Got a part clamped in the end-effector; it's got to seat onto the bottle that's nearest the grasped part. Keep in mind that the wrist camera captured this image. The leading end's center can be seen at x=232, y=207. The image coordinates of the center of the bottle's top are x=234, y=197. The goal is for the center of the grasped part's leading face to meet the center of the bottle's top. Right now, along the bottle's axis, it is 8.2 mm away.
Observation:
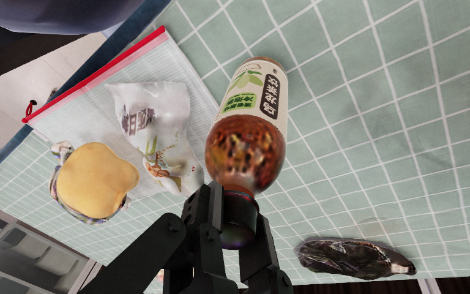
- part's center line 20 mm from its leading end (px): x=228, y=236
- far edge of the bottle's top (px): x=232, y=208
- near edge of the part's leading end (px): x=236, y=190
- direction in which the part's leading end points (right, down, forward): [0.12, -0.62, 0.77]
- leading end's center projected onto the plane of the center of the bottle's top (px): x=235, y=196
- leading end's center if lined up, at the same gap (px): x=232, y=207
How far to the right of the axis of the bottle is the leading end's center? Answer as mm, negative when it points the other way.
0
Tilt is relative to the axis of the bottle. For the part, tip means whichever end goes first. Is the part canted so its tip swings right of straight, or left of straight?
Left
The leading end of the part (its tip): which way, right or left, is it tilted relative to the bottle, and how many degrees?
Left, 3°
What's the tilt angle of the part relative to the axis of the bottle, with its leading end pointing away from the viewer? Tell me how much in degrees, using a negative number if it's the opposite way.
3
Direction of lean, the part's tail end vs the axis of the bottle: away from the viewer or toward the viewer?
toward
